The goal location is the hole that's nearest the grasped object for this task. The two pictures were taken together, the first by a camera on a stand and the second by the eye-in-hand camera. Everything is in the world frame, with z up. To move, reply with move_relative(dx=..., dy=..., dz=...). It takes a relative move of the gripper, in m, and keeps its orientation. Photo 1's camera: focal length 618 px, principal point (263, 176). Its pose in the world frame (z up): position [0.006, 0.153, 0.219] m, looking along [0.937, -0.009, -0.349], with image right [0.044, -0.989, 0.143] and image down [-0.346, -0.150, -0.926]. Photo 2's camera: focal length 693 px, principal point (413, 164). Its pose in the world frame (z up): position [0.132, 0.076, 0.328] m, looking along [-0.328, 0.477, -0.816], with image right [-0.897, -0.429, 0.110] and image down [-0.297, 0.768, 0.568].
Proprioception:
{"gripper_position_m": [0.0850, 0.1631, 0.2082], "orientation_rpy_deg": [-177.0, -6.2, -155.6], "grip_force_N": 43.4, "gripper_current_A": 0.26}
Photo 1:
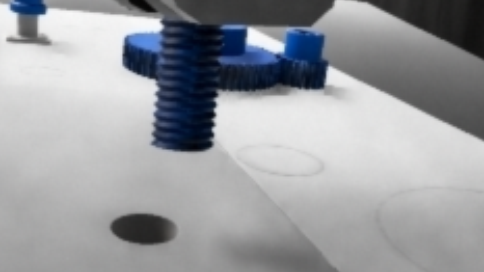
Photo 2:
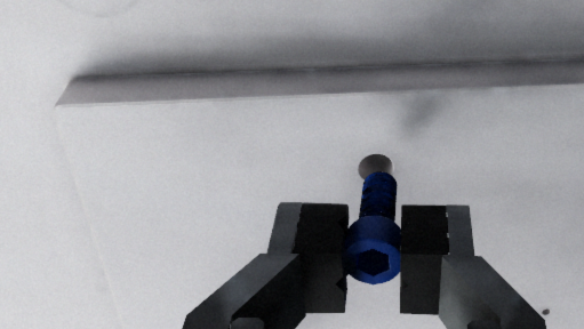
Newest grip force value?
43.4 N
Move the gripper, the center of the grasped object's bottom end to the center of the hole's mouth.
move_relative(dx=-0.0014, dy=0.0036, dz=-0.0120)
